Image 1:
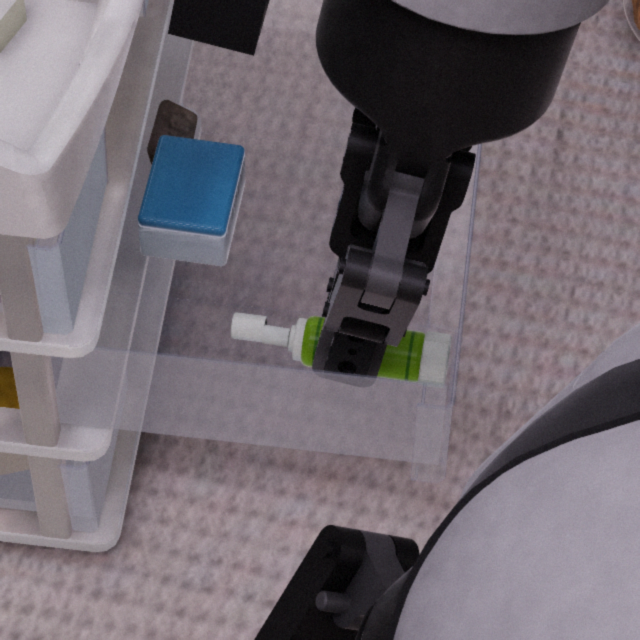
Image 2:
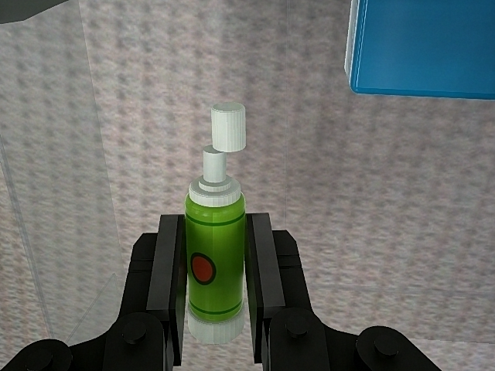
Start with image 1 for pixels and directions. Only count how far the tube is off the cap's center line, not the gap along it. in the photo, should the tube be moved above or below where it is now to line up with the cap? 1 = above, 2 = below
1
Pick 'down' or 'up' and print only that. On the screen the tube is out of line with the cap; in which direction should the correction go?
up
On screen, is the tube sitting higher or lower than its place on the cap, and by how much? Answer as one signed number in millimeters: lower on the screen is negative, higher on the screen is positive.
-2 mm
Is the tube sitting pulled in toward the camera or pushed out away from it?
Pulled in toward the camera, 4 mm.
